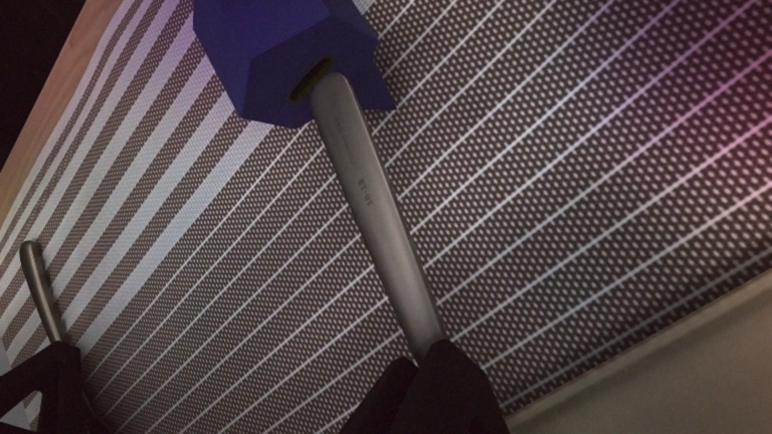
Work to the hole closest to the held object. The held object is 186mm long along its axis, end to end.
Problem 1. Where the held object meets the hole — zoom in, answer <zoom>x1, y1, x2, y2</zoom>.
<zoom>210, 0, 510, 300</zoom>
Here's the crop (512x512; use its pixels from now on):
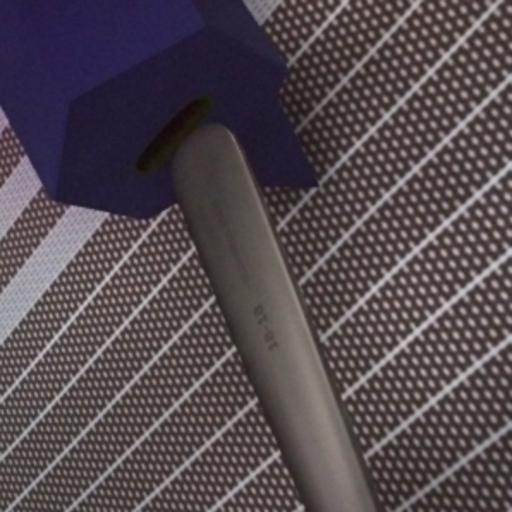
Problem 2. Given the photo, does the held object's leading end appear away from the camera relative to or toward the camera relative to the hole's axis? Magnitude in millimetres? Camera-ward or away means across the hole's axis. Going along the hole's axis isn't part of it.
toward, 8 mm
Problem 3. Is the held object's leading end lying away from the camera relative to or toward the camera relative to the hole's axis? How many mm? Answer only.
toward, 8 mm
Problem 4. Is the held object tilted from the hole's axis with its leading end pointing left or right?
right
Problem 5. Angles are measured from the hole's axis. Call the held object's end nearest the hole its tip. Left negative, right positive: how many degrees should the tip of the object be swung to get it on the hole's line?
-8°
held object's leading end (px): (192, 134)
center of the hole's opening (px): (172, 136)
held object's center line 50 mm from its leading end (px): (317, 438)
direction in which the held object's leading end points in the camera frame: [-0.36, -0.88, 0.29]
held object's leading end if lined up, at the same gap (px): (192, 170)
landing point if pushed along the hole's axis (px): (171, 98)
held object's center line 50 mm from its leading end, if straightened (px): (365, 415)
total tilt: 8°
